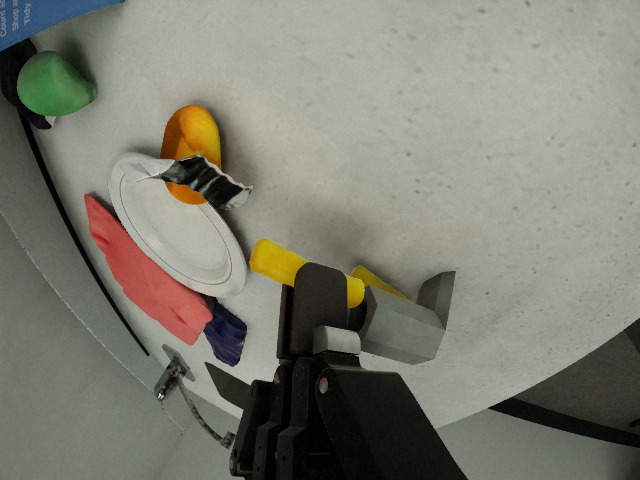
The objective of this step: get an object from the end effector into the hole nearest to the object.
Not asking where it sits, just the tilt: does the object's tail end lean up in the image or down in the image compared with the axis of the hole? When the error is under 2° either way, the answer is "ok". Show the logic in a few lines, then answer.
Leading end at (359, 295)
50 mm back along its center line: (260, 254)
If it were straight, that would be at (260, 254)
The difference has a component of 0.0 px down in the image
At about 2.43 px/mm, that's 0.0 / 2.43 = 0.0 mm
Its tail end leans asin(0.0 / 50) = 0° that way
Answer: ok
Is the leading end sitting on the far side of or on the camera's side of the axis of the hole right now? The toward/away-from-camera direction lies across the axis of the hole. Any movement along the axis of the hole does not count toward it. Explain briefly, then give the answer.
Leading end at (359, 295), hole at (357, 315)
Gap along the axis ≈ 3.8 mm
Pushed straight in, it lands at (366, 298)
Its miss has a component of 2.1 px towards the camera
Scale that way ≈ 1.07 px/mm
Offset = 2.1 / 1.07 = 2.0 mm
Answer: camera's side
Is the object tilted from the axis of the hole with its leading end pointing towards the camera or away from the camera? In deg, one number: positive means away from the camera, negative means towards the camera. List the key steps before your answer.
If it were straight, the object would be seen about 61° from end-on
It's seen about 60° from end-on
Its tail end leans 61 - 60 = 1° towards the camera, so its leading end points away from the camera
Answer: 1
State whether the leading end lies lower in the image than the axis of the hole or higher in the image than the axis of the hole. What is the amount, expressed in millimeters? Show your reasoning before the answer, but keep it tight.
Leading end at (359, 295), hole at (357, 315)
Gap along the axis ≈ 3.8 mm
Pushed straight in, it lands at (366, 298)
Its miss has a component of 19.4 px up in the image
Scale that way ≈ 2.11 px/mm
Offset = 19.4 / 2.11 = 9.2 mm
Answer: higher, 9.2 mm
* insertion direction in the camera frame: [0.86, 0.39, 0.32]
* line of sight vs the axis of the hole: 60°
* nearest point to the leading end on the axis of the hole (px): (350, 313)
